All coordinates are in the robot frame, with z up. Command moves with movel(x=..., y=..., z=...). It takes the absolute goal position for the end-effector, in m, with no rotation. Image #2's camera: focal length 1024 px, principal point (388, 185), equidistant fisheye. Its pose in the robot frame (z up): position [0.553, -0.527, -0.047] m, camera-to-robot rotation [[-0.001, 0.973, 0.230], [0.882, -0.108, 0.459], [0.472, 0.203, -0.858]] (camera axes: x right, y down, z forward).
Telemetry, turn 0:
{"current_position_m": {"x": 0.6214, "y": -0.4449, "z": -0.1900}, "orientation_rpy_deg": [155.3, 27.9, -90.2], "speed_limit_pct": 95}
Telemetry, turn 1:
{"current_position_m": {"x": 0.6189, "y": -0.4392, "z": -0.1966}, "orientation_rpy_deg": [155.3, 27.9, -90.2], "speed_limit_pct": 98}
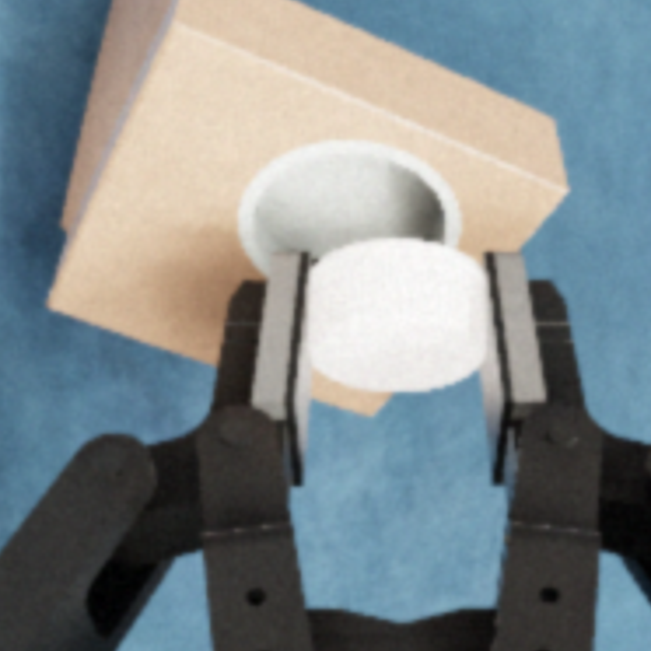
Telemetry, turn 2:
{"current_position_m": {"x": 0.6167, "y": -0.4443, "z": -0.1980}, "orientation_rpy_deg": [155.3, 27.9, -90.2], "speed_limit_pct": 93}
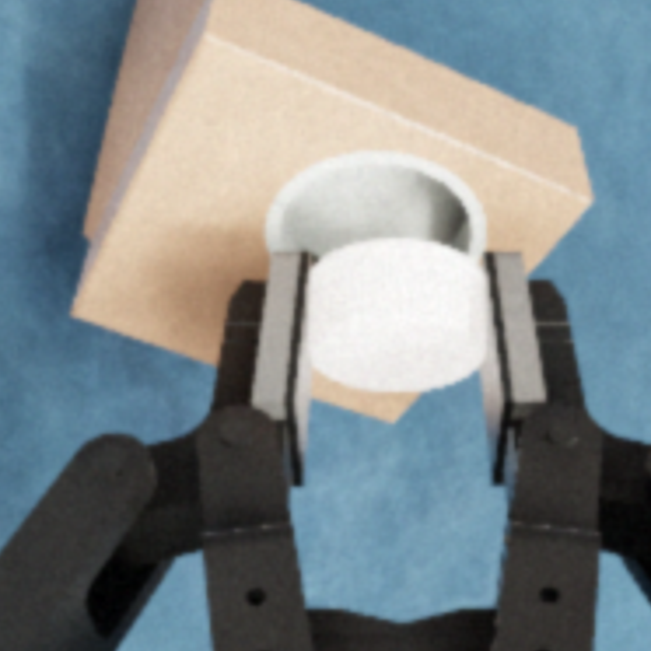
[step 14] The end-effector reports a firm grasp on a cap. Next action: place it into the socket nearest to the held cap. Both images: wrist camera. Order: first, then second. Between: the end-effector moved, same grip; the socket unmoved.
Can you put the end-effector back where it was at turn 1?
movel(x=0.6189, y=-0.4392, z=-0.1966)
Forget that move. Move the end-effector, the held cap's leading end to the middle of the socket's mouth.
movel(x=0.6124, y=-0.4404, z=-0.2136)
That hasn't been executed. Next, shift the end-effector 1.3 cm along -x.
movel(x=0.6037, y=-0.4443, z=-0.1980)
